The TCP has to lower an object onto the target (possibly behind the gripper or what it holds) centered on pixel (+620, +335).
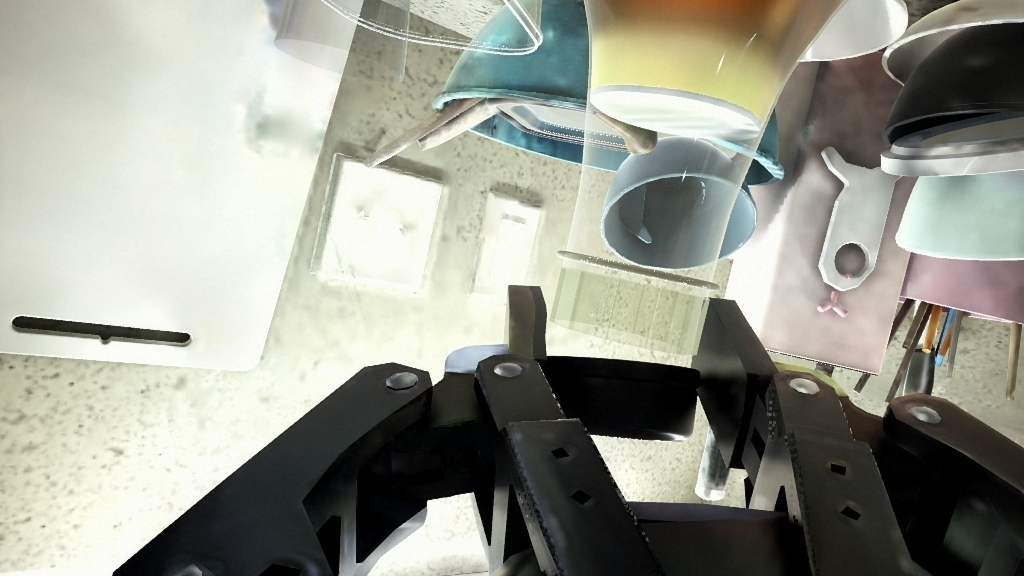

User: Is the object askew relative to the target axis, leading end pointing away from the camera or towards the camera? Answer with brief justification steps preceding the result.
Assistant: Leading end at [613, 364]
10 mm back along its center line: [610, 407]
If it were straight, that would be at [603, 406]
The difference has a component of 1.5 px towards the camera
At about 0.79 px/mm, that's 1.5 / 0.79 = 1.9 mm
Its back end leans asin(1.9 / 10) = 11° that way, so its leading end points away from the camera
So: away

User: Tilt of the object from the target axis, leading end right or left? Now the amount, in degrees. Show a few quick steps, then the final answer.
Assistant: Leading end at [613, 364]
10 mm back along its center line: [610, 407]
If it were straight, that would be at [603, 406]
The difference has a component of 6.9 px right
At about 4.36 px/mm, that's 6.9 / 4.36 = 1.6 mm
Its back end leans asin(1.6 / 10) = 9° that way, so its leading end points left
So: left, 9°

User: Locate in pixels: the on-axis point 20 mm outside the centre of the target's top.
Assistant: [600, 418]

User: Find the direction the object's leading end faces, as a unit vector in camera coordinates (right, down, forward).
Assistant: [0.09, -0.98, 0.16]

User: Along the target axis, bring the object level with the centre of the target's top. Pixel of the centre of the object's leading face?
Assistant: [620, 335]
